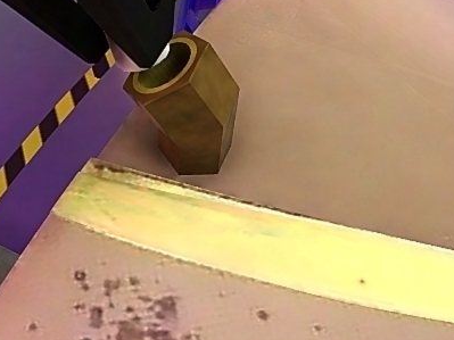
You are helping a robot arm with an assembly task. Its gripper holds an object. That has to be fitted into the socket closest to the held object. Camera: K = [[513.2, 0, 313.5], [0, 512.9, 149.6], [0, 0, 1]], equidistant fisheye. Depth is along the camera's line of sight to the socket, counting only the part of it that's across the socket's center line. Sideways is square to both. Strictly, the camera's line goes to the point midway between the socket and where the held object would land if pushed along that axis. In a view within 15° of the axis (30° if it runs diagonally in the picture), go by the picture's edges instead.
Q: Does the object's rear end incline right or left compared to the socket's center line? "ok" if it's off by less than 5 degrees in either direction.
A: right
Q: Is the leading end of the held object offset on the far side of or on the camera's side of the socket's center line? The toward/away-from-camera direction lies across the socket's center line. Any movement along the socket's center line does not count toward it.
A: far side
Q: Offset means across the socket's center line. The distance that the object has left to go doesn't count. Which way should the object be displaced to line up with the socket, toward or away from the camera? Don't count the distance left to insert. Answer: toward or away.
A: toward
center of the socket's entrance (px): [163, 64]
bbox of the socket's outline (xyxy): [138, 42, 190, 88]
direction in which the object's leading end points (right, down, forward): [0.07, 0.72, 0.70]
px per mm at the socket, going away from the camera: 1.8
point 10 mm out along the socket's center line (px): [145, 39]
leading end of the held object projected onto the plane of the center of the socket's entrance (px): [151, 66]
